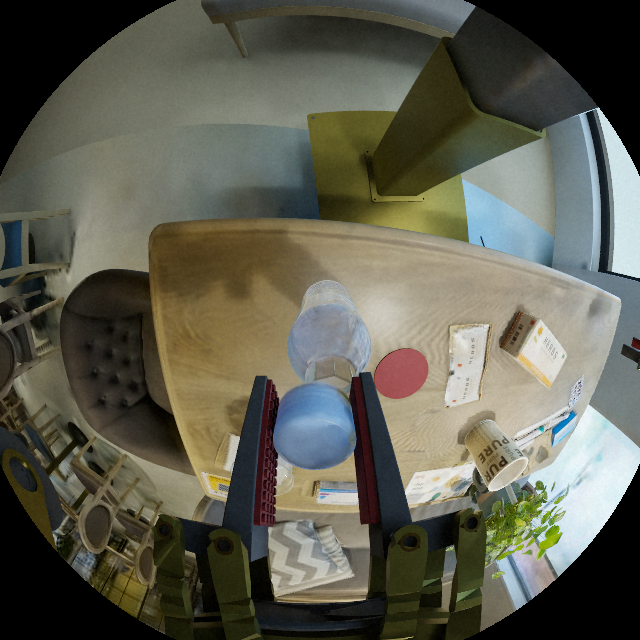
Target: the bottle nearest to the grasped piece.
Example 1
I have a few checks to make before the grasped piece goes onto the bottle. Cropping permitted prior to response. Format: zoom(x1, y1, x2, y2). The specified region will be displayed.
zoom(280, 350, 440, 510)
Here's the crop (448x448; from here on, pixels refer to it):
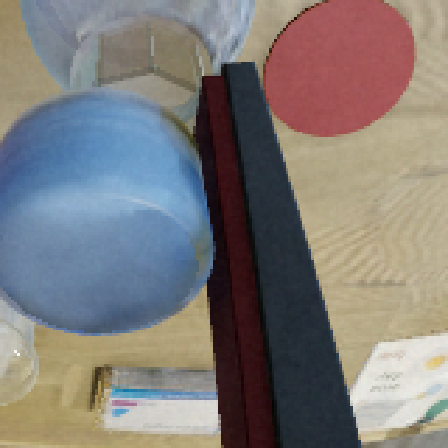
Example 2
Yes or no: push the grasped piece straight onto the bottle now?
No. Shift the grasped piece 7.5 mm to the right and 2.5 mm further from the camera. Then guide it straight on.
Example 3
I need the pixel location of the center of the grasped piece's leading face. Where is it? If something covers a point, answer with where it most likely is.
(98, 169)
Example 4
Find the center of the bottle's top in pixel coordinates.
(143, 130)
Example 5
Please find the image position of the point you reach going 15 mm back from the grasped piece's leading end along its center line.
(97, 234)
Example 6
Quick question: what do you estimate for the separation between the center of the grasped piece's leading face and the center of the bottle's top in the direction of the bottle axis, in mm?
14.4
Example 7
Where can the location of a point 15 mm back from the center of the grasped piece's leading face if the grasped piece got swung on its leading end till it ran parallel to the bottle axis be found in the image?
(95, 234)
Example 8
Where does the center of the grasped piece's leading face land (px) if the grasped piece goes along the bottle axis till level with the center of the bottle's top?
(100, 119)
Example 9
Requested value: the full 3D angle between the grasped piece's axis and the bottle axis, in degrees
1
